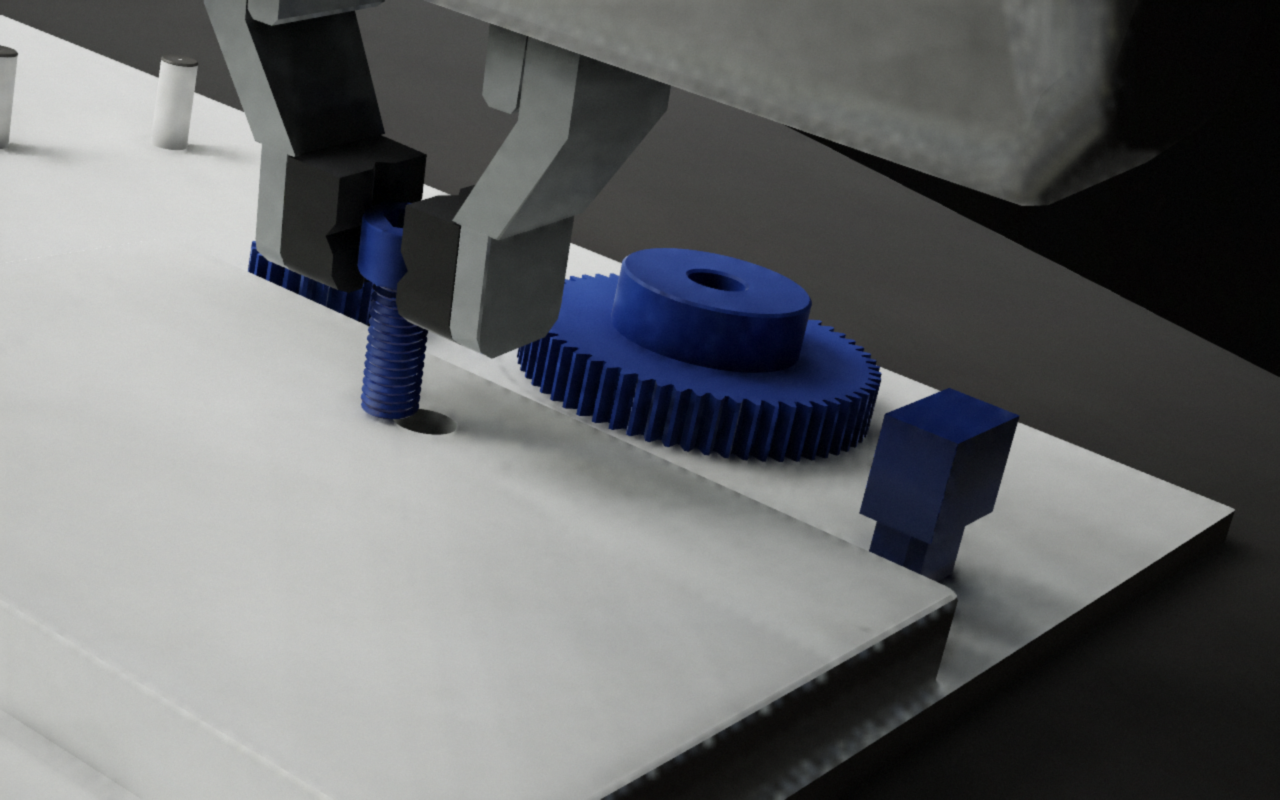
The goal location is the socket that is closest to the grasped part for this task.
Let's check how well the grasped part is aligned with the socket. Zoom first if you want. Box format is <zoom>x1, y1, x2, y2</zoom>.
<zoom>230, 230, 490, 490</zoom>
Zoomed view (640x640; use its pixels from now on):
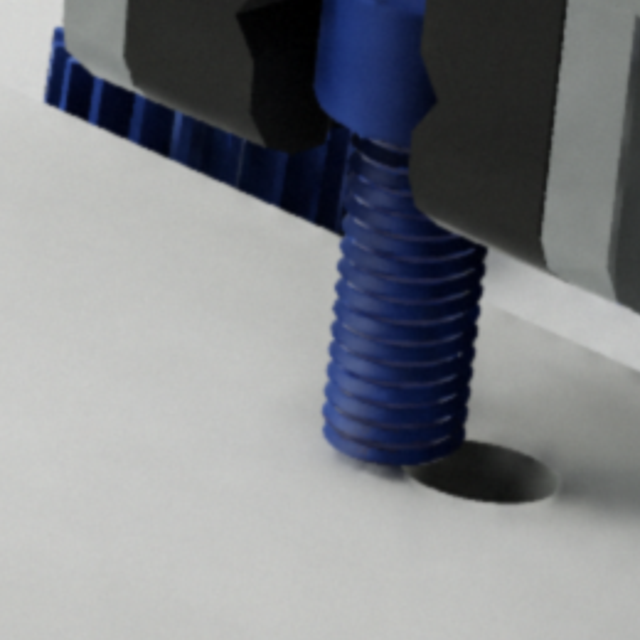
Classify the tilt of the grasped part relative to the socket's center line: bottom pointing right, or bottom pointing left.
Right
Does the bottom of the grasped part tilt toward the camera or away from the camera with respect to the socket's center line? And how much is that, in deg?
5 degrees away
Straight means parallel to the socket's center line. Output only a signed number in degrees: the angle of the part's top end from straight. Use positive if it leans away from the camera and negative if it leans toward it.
-5
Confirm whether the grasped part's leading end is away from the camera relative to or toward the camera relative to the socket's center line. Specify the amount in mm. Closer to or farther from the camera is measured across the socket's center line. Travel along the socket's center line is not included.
0.4 mm away
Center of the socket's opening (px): [479, 469]
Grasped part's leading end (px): [392, 433]
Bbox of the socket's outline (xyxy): [401, 438, 557, 501]
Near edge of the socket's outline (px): [475, 498]
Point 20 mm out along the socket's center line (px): [538, 141]
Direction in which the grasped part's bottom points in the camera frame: [-0.15, 0.89, 0.43]
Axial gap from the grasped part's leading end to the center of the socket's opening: 1.1 mm
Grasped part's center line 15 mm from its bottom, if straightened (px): [435, 188]
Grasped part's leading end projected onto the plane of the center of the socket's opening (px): [389, 451]
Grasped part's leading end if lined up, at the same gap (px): [482, 452]
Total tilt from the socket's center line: 6 degrees
